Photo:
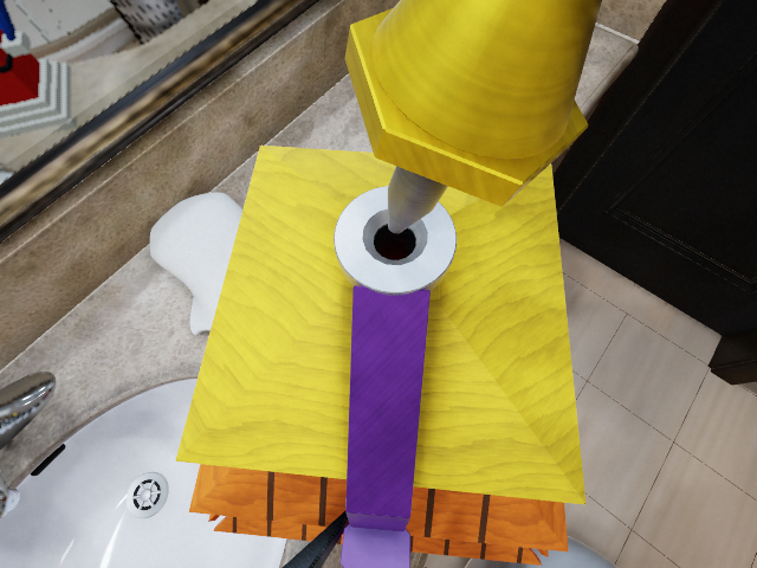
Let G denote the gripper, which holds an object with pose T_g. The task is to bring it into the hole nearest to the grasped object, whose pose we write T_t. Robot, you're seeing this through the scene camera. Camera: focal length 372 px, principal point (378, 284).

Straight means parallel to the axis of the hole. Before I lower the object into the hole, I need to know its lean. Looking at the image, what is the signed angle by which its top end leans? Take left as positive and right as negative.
-14.1°
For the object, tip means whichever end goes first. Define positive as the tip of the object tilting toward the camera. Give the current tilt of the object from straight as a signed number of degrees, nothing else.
2.0
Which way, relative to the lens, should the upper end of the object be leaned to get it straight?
Toward the lens
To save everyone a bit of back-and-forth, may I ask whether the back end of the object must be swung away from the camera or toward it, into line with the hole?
Toward
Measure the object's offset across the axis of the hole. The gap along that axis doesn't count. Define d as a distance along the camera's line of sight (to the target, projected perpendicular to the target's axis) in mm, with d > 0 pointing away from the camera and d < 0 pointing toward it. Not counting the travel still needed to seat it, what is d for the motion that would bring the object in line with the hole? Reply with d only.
1.9
